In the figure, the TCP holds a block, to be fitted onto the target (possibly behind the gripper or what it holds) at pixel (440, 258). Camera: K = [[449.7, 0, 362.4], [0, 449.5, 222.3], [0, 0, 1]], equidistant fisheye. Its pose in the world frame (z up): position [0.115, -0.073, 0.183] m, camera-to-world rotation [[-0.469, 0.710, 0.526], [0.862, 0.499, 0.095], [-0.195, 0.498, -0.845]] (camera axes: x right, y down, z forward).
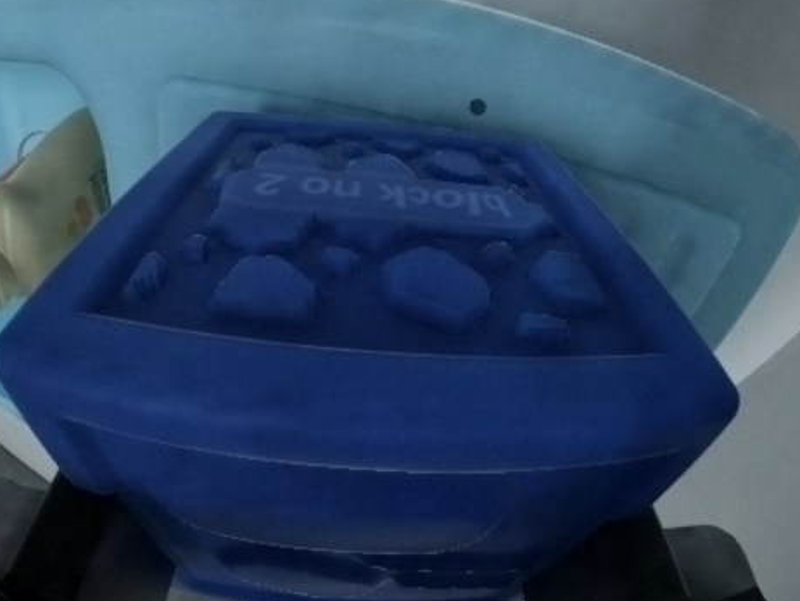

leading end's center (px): [365, 263]
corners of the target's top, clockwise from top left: [153, 76], [751, 222], [641, 389], [168, 278]
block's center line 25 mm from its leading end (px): [362, 366]
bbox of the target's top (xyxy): [153, 76, 751, 389]
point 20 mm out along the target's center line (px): [433, 328]
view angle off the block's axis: 35°
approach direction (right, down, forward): [0.19, -0.50, 0.85]
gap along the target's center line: 8 mm
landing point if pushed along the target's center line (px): [373, 238]
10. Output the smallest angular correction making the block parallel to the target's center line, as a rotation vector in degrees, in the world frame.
[8, 5, 0]
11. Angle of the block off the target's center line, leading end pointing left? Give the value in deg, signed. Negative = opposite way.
+10
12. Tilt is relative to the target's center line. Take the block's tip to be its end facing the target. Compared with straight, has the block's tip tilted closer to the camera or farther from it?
Farther from the camera.
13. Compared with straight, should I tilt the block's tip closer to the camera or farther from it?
Closer to the camera.
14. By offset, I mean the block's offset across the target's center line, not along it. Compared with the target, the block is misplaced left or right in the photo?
Left
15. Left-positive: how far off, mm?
14 mm
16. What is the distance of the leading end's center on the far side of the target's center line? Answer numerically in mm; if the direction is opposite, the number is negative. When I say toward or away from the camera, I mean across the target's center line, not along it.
-1
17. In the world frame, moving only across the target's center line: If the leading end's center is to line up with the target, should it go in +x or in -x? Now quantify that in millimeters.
4 mm -x
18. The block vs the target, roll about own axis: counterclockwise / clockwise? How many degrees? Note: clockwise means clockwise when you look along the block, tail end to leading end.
4° counterclockwise
